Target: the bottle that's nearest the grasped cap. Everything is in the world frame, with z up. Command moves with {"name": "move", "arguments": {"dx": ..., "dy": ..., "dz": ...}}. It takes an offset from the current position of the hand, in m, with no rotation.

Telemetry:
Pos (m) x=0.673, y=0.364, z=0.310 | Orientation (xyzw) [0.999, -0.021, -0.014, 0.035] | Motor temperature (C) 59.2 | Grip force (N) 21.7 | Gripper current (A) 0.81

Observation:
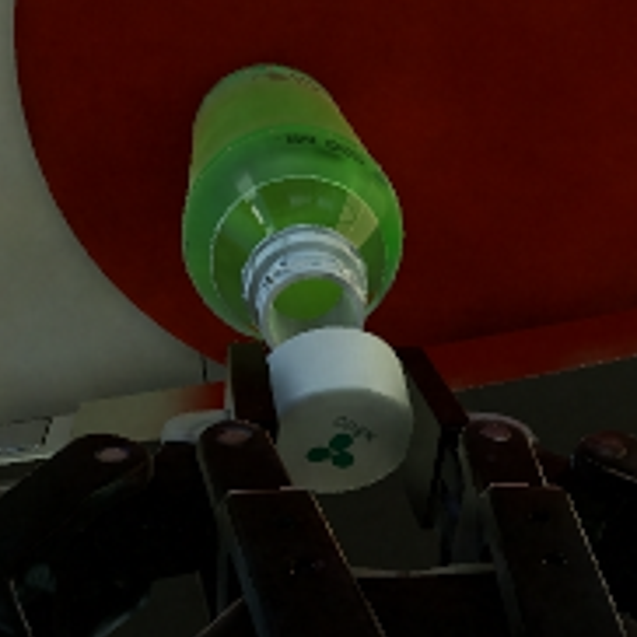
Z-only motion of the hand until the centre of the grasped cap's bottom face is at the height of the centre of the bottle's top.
{"name": "move", "arguments": {"dx": 0.000, "dy": 0.000, "dz": -0.030}}
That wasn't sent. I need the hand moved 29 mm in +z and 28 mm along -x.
{"name": "move", "arguments": {"dx": -0.028, "dy": 0.000, "dz": 0.029}}
